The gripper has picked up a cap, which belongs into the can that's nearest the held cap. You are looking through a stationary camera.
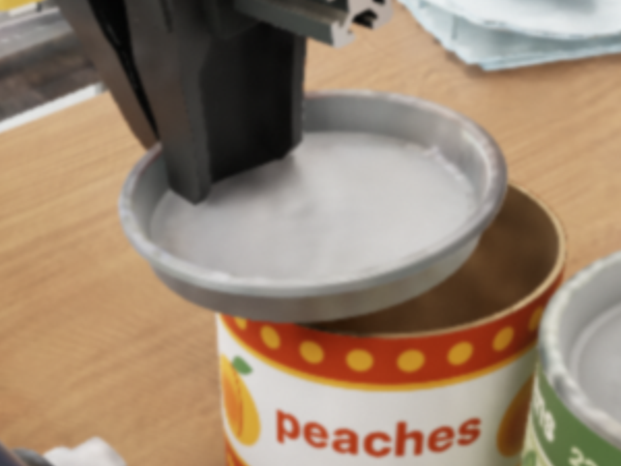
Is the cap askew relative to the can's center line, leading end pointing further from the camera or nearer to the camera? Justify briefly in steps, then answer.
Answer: Leading end at (310, 222)
10 mm back along its center line: (306, 171)
If it were straight, that would be at (310, 170)
The difference has a component of 0.8 px nearer to the camera
At about 2.75 px/mm, that's 0.8 / 2.75 = 0.3 mm
Its top leans asin(0.3 / 10) = 2° that way, so its leading end points further from the camera
=> Further
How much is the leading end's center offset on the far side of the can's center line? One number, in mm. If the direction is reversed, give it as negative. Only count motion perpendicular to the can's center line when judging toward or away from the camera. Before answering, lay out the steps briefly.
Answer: Leading end at (310, 222), can at (385, 238)
Gap along the axis ≈ 9.2 mm
Pushed straight in, it lands at (310, 266)
Its miss has a component of 27.7 px nearer to the camera
Scale that way ≈ 2.83 px/mm
Offset = 27.7 / 2.83 = 9.8 mm
=> -9.8
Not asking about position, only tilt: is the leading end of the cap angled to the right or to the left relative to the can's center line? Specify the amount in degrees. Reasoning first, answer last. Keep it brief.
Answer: Leading end at (310, 222)
10 mm back along its center line: (306, 171)
If it were straight, that would be at (310, 170)
The difference has a component of 3.1 px to the left
At about 5.84 px/mm, that's 3.1 / 5.84 = 0.5 mm
Its top leans asin(0.5 / 10) = 3° that way, so its leading end points to the right
=> Right, 3°
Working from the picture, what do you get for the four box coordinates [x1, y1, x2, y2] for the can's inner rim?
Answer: [219, 161, 559, 335]
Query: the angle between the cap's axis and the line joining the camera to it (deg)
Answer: 59°
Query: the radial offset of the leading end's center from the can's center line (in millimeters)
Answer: 16.8 mm
